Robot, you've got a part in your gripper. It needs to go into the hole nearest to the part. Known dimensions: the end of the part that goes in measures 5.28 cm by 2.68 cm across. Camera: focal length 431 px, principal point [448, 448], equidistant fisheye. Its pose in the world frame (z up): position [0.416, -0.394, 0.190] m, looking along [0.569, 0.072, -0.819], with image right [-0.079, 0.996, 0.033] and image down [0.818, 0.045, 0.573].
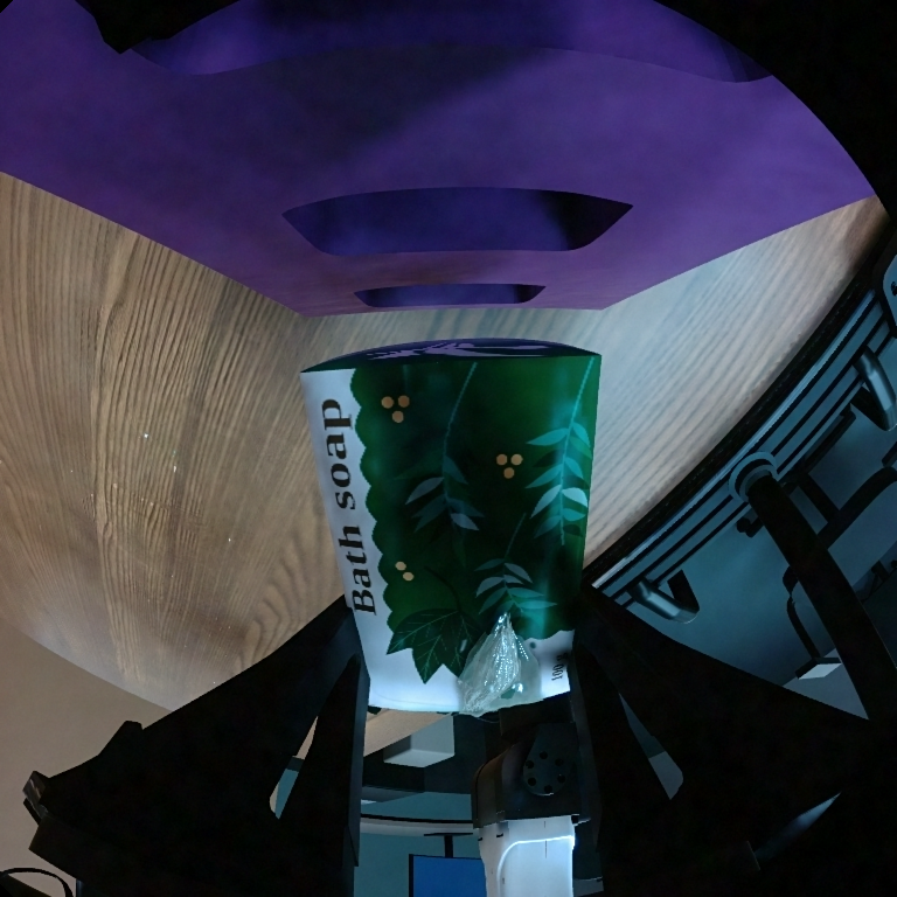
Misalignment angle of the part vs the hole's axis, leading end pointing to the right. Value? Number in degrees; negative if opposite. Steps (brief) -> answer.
Leading end at [445, 339]
50 mm back along its center line: [460, 568]
If it were straight, that would be at [454, 587]
The difference has a component of 6.8 px to the right
At about 4.61 px/mm, that's 6.8 / 4.61 = 1.5 mm
Its tail end leans asin(1.5 / 50) = 2° that way, so its leading end points to the left
So: -2
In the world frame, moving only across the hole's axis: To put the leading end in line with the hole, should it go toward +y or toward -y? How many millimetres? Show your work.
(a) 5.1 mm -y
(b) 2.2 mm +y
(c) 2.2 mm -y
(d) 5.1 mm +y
Move to the right ≈ 2.7 mm, along [-0.11, 0.99, 0.03]
Move away from the viewer ≈ -6.2 mm, along [0.45, 0.08, -0.89]
y: 2.7 × 0.99 + -6.2 × 0.08 = 2.2 mm
So: b
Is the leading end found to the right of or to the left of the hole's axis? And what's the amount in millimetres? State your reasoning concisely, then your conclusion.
Leading end at [445, 339], hole at [456, 224]
Gap along the axis ≈ 20.9 mm
Pushed straight in, it lands at [442, 236]
Its miss has a component of 14.6 px to the left
Scale that way ≈ 5.33 px/mm
Offset = 14.6 / 5.33 = 2.7 mm
So: 2.7 mm left
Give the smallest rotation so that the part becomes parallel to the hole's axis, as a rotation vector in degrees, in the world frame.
[2, -9, -2]
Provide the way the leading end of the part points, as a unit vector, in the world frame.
[-0.94, -0.13, -0.30]
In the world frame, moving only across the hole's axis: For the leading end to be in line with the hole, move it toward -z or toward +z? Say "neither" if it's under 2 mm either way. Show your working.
Move to the right ≈ 2.7 mm, along [-0.11, 0.99, 0.03]
Move away from the viewer ≈ -6.2 mm, along [0.45, 0.08, -0.89]
z: 2.7 × 0.03 + -6.2 × -0.89 = 5.6 mm
So: +z
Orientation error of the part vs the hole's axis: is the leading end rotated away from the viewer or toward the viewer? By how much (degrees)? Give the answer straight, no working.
10 degrees toward
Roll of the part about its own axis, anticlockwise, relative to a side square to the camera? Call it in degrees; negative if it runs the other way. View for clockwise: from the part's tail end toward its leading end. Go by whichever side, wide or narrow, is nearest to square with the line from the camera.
0
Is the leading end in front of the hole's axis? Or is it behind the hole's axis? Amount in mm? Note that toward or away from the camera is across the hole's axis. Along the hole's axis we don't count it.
6.2 mm behind
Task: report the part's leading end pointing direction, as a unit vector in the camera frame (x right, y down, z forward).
[-0.07, -0.95, -0.30]
